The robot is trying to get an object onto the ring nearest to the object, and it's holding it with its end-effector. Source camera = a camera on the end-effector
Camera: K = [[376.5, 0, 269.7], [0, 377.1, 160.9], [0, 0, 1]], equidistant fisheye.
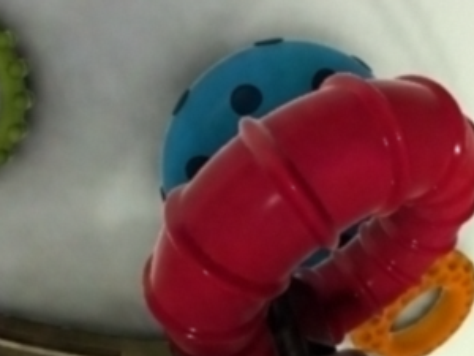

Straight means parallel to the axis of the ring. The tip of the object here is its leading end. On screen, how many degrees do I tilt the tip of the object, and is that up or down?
19°, down
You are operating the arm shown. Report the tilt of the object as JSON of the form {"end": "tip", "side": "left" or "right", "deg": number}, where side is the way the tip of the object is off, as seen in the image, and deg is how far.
{"end": "tip", "side": "left", "deg": 13}
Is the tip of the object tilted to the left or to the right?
The tip is tilted to the left.
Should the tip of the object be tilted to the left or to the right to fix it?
The tip should be tilted to the right.
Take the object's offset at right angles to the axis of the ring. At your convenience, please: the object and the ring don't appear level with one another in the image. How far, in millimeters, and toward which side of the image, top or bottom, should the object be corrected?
Toward the bottom, 3.9 mm
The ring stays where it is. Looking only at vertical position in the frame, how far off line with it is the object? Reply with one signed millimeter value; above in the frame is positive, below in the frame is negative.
+3.9 mm
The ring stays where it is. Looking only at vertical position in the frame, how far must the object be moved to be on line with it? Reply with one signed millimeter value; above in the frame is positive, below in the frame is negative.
-3.9 mm
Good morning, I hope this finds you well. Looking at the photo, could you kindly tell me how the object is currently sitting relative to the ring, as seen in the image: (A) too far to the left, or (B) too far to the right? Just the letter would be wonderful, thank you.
A
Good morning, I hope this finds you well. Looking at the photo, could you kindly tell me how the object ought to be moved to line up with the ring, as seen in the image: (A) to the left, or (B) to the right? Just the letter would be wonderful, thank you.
B
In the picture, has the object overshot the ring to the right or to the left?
It has overshot to the left.
